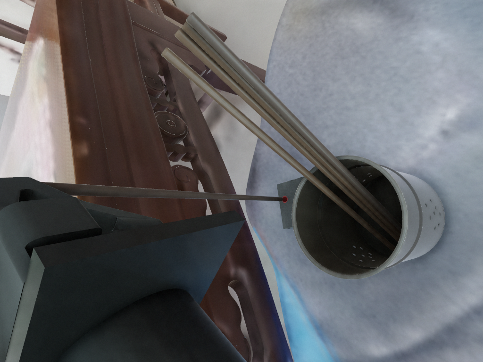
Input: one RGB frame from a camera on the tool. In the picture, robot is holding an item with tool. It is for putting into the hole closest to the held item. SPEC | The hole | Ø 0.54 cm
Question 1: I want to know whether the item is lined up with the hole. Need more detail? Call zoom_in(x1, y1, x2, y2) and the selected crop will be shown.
zoom_in(230, 140, 330, 240)
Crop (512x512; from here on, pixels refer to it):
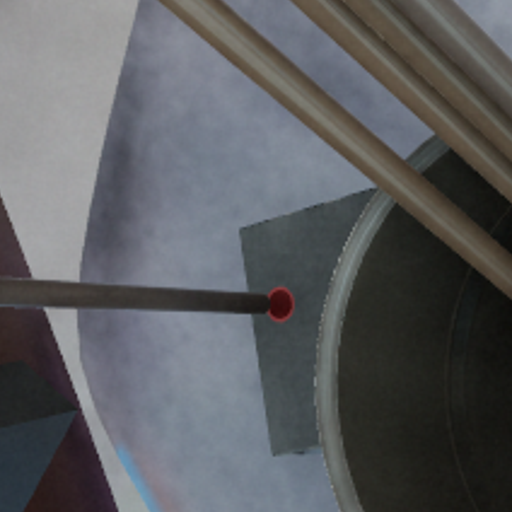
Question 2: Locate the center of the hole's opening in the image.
[280, 304]
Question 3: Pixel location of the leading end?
[264, 303]
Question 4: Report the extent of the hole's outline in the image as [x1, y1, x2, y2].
[268, 289, 291, 318]
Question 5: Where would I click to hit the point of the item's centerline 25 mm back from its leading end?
[174, 299]
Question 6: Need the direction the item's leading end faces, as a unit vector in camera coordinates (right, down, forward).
[0.72, 0.07, 0.70]
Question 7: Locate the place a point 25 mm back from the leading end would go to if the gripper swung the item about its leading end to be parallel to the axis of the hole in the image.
[173, 298]
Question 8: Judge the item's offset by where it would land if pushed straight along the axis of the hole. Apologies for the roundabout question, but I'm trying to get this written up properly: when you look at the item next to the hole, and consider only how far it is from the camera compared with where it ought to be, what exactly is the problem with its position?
It's too close to the camera
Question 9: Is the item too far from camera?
No
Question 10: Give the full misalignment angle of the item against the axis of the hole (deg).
0
